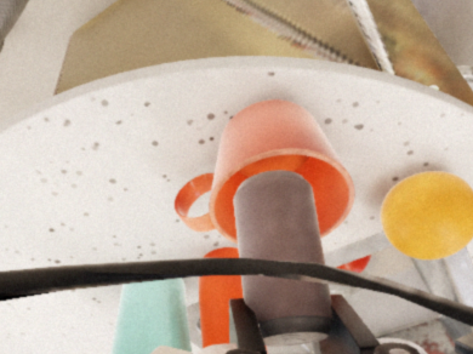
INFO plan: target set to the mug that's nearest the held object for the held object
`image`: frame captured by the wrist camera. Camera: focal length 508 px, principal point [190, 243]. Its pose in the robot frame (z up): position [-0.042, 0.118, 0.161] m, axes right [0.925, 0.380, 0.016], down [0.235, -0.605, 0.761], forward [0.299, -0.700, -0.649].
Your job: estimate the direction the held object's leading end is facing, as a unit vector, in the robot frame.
[-0.16, 0.28, -0.95]
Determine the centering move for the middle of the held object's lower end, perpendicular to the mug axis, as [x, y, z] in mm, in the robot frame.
[16.3, -18.1, 0.0]
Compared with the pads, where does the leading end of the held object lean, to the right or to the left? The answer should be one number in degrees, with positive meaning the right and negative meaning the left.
-1
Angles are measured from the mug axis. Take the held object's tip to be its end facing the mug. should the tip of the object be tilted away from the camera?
yes
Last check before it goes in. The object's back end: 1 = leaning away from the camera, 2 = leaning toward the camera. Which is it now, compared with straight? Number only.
1
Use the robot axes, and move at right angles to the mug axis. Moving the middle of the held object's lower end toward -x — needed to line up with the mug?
No
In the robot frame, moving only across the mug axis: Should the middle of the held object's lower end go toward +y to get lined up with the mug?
No
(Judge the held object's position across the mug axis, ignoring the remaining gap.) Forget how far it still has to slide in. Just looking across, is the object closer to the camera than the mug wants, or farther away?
closer
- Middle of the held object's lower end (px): [271, 186]
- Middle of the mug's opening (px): [280, 205]
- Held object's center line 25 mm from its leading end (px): [280, 252]
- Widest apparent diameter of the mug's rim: 136 px
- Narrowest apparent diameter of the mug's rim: 92 px
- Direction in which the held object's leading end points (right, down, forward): [-0.06, -0.93, 0.37]
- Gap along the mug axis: 12.8 mm
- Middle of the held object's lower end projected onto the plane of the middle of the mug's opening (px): [267, 162]
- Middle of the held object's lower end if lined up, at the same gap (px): [285, 229]
